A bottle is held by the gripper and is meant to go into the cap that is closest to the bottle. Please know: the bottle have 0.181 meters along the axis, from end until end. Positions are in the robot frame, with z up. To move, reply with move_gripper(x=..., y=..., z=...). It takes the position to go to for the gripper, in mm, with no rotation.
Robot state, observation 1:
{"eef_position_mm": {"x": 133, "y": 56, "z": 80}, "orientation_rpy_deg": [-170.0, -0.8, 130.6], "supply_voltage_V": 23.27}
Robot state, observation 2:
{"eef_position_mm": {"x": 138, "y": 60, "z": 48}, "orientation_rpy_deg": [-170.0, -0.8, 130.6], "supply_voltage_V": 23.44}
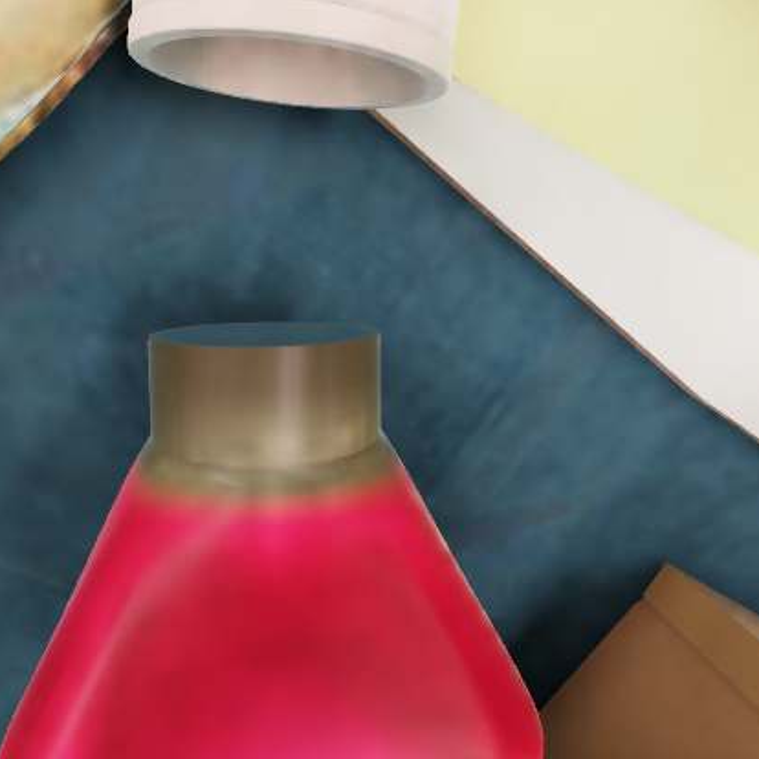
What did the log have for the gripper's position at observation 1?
{"x": 133, "y": 56, "z": 80}
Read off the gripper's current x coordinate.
138
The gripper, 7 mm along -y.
move_gripper(x=138, y=53, z=48)
